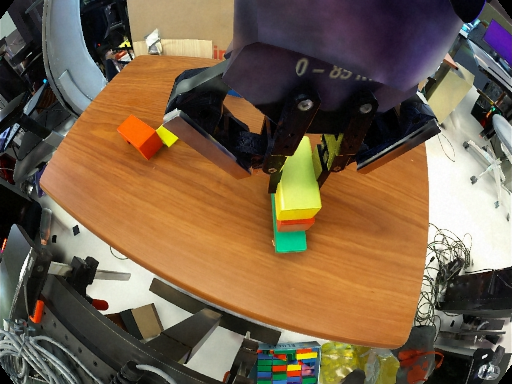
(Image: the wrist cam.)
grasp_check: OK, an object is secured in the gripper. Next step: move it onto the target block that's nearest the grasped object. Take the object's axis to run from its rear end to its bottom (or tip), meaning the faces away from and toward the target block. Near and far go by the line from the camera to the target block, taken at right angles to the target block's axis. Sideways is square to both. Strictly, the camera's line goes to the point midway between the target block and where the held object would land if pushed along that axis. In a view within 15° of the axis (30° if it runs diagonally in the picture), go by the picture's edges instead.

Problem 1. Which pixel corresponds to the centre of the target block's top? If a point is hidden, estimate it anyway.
[294, 189]
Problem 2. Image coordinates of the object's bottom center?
[290, 185]
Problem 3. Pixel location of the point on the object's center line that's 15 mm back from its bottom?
[293, 177]
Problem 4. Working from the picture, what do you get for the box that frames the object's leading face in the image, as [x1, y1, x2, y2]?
[270, 154, 312, 221]
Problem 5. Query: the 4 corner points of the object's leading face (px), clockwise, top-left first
[270, 155], [302, 154], [312, 218], [276, 221]
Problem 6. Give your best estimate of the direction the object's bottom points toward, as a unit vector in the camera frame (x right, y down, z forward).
[0.00, 0.38, 0.93]
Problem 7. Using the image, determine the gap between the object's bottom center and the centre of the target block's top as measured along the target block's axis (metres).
0.0016
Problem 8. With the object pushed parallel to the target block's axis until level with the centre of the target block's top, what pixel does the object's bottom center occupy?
[290, 186]
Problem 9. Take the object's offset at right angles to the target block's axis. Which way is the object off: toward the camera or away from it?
Away from the camera, 1.4 mm.
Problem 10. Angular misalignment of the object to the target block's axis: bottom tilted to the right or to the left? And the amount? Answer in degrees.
0 degrees
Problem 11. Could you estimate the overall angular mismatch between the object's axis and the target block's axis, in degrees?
1
